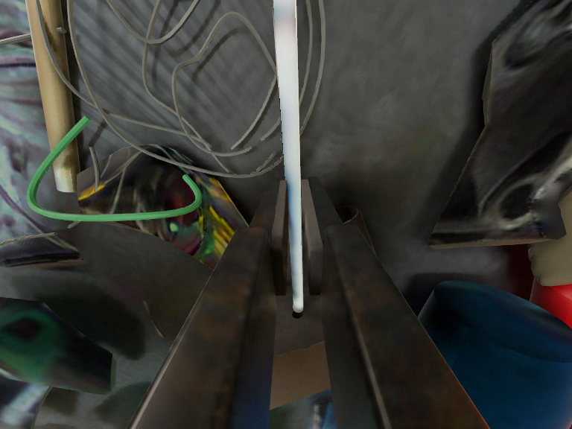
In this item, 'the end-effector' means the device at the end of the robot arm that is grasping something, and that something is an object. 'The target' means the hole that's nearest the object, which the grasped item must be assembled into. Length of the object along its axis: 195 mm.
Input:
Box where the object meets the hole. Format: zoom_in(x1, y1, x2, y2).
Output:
zoom_in(250, 260, 350, 360)
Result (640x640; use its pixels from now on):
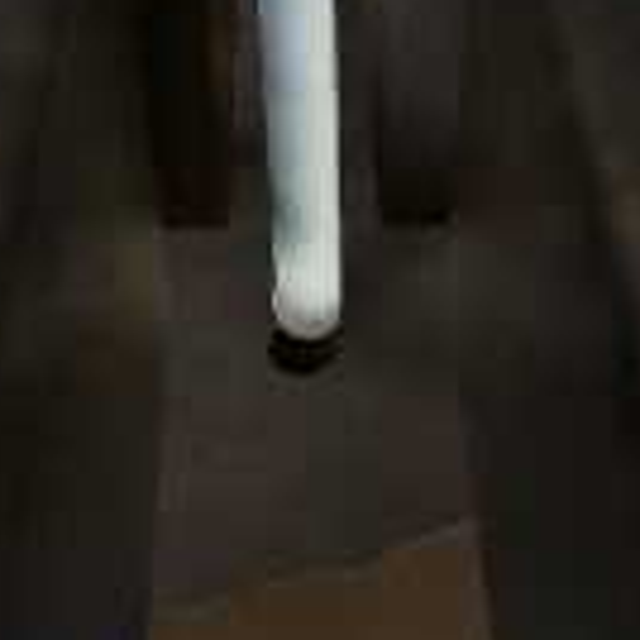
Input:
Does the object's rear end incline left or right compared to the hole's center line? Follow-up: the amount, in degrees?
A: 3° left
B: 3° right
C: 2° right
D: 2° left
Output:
B
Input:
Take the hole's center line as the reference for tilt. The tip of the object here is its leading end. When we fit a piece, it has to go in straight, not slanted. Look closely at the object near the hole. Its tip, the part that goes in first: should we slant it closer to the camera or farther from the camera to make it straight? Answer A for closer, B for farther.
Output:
A
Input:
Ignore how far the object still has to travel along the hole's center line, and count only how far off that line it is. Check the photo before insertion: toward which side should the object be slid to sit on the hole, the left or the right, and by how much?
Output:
The left, 1.3 mm
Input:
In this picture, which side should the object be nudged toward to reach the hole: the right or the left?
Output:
It should be nudged toward the left.
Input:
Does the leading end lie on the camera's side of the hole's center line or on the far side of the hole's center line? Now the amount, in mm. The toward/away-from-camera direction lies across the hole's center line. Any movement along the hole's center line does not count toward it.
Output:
Camera's side, 1.3 mm
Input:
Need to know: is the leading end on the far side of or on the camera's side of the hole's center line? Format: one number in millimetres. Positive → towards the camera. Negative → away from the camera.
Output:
+1.3
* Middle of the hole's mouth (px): (303, 346)
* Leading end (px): (308, 310)
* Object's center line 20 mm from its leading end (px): (303, 201)
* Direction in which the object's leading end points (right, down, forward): [0.06, 0.86, 0.50]
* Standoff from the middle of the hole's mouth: 6.5 mm
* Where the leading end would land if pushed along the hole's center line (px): (314, 353)
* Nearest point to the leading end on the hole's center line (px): (296, 304)
